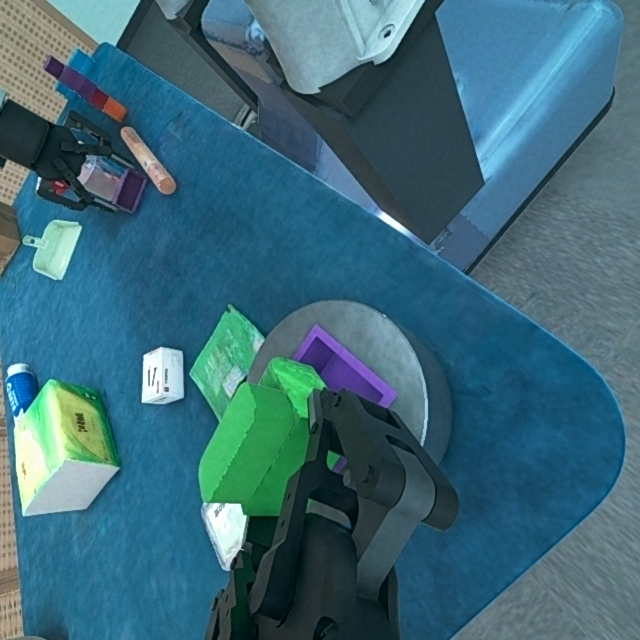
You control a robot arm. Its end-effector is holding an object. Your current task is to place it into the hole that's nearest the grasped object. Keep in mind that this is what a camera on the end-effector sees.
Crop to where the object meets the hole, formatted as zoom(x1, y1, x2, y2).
zoom(160, 260, 540, 640)
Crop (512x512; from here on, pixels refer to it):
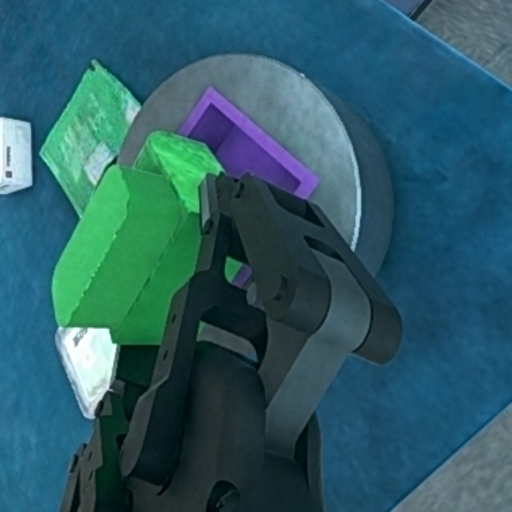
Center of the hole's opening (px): [215, 191]
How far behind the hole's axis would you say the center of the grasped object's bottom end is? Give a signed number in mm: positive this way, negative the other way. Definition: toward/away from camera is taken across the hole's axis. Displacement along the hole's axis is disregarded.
-2
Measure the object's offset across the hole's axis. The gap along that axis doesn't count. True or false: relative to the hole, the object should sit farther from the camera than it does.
True
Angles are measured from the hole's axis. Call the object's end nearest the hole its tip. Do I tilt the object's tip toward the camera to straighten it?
No.
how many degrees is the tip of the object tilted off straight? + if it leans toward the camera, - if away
+19°
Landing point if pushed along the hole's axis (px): [218, 234]
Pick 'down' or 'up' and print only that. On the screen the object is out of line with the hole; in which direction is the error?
down
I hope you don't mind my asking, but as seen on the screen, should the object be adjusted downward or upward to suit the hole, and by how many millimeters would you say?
Upward, 21 mm
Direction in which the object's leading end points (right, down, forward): [0.78, 0.31, 0.54]
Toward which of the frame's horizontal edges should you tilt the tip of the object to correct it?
Toward the top edge
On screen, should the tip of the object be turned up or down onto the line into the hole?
up
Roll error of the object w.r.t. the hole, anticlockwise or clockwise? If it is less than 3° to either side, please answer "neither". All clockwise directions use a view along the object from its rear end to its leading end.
neither
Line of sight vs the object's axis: 54°
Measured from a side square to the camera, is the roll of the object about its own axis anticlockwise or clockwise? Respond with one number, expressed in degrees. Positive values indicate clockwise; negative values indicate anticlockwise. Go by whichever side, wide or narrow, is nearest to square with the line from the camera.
36
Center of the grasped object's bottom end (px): [198, 235]
